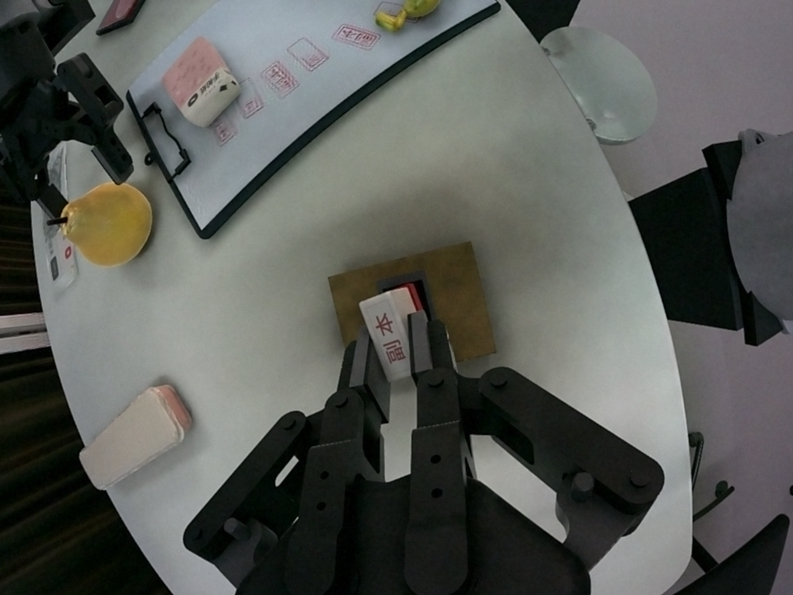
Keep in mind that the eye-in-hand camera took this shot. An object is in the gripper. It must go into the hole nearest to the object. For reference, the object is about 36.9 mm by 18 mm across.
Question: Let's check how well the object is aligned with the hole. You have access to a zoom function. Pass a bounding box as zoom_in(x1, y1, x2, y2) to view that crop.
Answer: zoom_in(320, 250, 490, 420)
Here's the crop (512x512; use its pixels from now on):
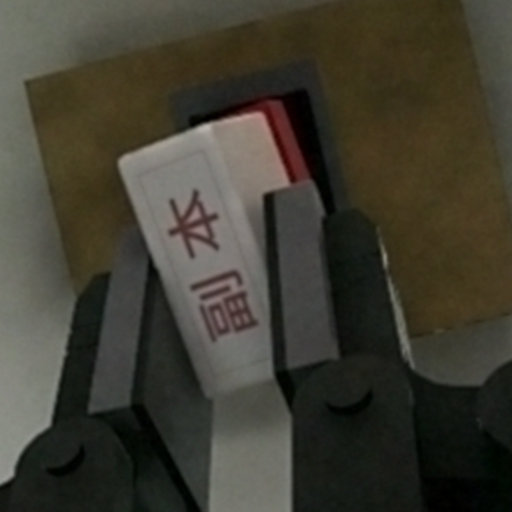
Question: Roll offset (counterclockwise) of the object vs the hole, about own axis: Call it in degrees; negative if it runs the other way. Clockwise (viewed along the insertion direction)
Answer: 7
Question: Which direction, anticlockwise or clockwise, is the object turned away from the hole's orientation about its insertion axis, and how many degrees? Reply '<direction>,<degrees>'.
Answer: anticlockwise,7
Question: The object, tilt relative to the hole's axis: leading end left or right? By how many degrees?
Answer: 2° right
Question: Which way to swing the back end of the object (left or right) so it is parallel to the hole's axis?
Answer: Right
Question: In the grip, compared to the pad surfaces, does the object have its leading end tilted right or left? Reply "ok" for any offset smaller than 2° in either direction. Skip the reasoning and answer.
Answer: ok
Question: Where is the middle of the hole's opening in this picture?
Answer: (272, 210)
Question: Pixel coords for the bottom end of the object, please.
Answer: (270, 212)
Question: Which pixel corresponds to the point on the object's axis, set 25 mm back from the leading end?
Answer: (251, 228)
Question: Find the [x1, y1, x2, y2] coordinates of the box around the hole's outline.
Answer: [187, 86, 358, 331]
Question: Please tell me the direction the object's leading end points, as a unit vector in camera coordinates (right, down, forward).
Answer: [0.16, -0.04, 0.99]
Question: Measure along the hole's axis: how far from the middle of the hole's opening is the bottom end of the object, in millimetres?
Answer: Unclear from nearly end-on: roughly 0 to 17 mm. A look from the side would settle it.
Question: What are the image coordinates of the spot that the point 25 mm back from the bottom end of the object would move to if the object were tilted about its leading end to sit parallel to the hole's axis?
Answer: (257, 227)
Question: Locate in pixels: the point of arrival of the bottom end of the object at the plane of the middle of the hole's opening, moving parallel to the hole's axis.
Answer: (273, 209)
